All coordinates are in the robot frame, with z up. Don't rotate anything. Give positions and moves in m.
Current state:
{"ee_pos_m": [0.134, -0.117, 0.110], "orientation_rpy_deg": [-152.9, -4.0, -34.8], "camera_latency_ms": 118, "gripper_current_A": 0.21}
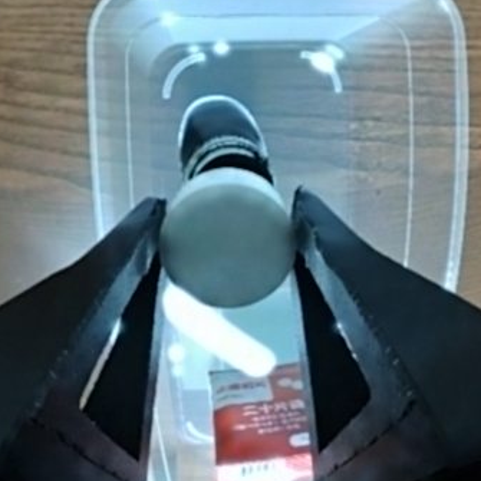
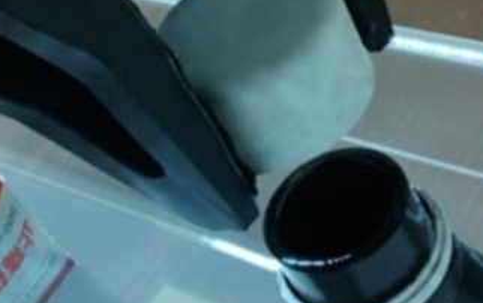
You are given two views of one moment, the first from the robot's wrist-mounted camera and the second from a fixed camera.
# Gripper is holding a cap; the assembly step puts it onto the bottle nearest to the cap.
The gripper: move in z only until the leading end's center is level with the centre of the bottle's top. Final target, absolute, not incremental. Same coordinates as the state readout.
[0.134, -0.117, 0.089]
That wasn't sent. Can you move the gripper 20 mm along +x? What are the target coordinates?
[0.154, -0.117, 0.110]
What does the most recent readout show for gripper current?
0.21 A
